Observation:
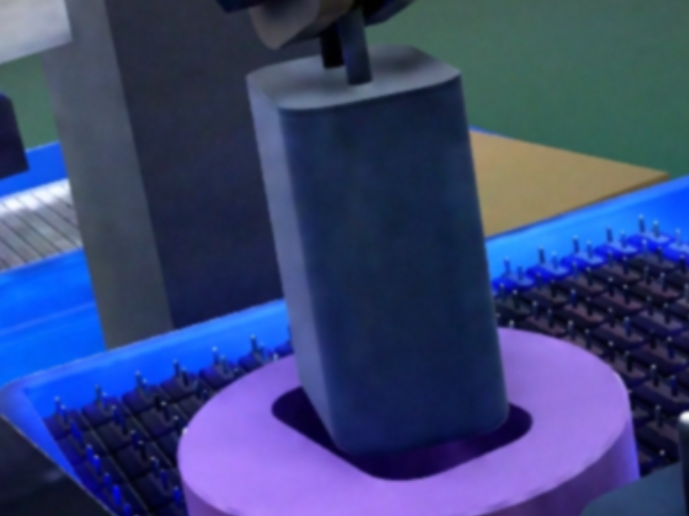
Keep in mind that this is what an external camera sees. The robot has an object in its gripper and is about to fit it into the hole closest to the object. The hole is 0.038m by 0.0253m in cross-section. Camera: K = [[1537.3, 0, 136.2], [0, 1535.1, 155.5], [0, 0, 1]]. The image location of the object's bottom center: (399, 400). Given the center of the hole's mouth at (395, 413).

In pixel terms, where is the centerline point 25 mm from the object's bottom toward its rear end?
(372, 232)

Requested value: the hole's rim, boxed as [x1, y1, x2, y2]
[271, 357, 531, 480]

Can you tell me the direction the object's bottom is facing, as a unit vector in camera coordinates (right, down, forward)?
[0.18, 0.96, 0.22]

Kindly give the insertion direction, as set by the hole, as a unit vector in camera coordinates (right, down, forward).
[0.20, 0.95, 0.24]

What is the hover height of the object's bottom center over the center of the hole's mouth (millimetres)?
1

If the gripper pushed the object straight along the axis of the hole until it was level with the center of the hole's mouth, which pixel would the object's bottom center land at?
(400, 404)

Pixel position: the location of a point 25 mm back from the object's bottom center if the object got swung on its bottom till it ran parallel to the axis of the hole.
(370, 235)

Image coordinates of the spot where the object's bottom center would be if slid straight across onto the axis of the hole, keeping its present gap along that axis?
(394, 409)

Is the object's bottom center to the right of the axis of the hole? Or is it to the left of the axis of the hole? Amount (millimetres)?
1 mm right

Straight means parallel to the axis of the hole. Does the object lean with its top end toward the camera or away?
away

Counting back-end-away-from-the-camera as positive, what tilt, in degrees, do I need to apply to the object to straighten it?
-2 degrees

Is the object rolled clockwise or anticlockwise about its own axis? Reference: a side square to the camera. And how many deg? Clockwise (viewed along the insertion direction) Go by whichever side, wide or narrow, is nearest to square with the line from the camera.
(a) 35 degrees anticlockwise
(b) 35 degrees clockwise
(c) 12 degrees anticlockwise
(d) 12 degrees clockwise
c

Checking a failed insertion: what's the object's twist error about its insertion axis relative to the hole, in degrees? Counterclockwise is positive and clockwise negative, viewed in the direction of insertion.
-19°

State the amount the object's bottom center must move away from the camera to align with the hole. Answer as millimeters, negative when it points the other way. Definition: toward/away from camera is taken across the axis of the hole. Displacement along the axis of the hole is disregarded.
-3

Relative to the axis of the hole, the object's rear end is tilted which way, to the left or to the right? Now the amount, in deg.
1 degree right

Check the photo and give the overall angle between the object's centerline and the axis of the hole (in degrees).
2
